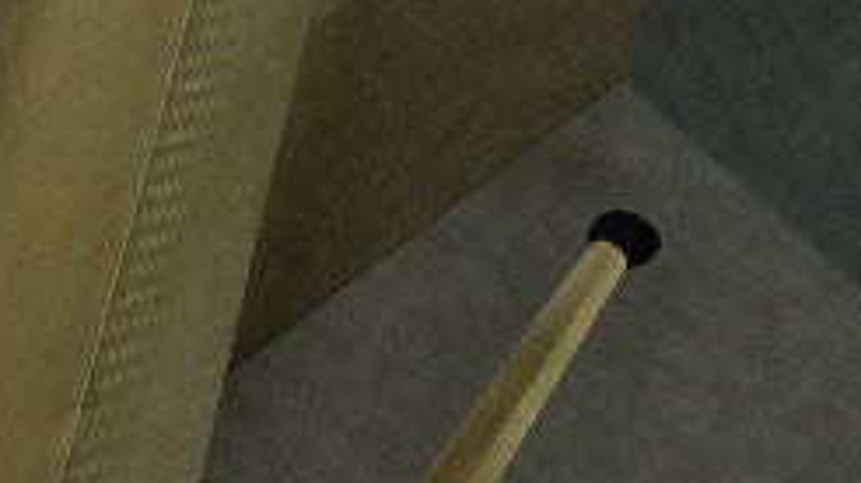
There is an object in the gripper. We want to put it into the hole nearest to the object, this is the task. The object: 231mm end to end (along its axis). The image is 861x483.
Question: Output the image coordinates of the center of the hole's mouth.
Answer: (623, 239)

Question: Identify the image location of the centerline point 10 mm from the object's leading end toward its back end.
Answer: (548, 346)

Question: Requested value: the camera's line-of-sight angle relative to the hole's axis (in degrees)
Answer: 41 degrees

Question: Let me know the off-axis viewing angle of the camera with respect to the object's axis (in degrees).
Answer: 46 degrees

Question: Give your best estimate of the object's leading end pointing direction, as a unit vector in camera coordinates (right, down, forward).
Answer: [0.46, -0.59, 0.67]

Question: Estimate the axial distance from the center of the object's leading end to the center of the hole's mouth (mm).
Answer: 10.8 mm

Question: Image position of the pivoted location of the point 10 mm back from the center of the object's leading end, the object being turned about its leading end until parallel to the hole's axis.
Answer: (580, 350)

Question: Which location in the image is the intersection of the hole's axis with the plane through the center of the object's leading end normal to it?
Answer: (596, 335)

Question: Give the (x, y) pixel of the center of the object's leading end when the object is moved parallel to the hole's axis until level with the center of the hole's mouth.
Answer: (634, 162)

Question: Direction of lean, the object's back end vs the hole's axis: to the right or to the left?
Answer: left

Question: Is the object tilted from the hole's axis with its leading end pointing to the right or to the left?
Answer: right

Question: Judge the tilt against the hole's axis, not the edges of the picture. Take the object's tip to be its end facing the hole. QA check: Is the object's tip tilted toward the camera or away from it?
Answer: The tip is tilted 4° toward the camera.

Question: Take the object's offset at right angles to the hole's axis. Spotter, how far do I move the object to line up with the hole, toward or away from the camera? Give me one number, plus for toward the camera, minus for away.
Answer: -7.3 mm
